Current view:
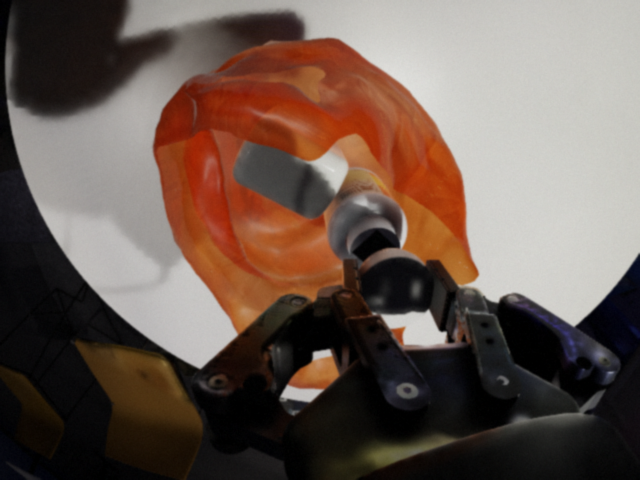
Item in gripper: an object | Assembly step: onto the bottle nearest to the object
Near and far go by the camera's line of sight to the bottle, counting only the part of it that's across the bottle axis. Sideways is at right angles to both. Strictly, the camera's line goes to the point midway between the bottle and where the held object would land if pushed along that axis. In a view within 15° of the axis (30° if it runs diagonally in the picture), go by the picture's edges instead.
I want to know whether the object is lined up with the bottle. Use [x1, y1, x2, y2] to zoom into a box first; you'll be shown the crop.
[300, 200, 430, 330]
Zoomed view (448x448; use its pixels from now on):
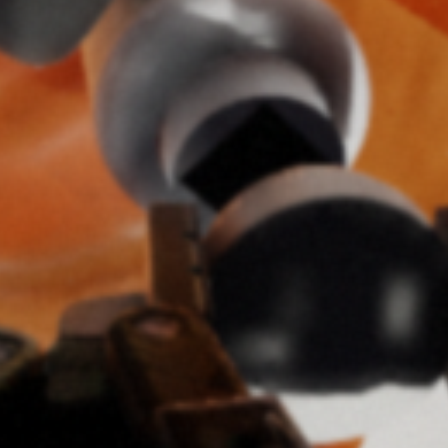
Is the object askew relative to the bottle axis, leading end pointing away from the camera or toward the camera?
Away
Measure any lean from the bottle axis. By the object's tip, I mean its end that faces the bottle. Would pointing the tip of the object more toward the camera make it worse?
No
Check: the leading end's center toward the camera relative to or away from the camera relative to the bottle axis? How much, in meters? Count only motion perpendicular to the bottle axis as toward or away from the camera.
Toward, 0.0001 m
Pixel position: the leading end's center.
[312, 277]
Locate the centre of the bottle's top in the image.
[260, 176]
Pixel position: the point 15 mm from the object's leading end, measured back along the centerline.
[329, 321]
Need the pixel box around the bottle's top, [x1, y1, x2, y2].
[171, 94, 346, 250]
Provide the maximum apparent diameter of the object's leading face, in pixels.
235 px
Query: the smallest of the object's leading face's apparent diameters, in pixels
209 px
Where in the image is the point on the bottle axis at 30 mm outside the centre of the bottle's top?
[298, 273]
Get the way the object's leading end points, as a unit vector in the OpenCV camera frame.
[0.04, -0.30, 0.95]
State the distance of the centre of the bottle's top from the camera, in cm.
19.8 cm
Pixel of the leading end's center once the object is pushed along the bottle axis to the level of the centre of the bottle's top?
[268, 172]
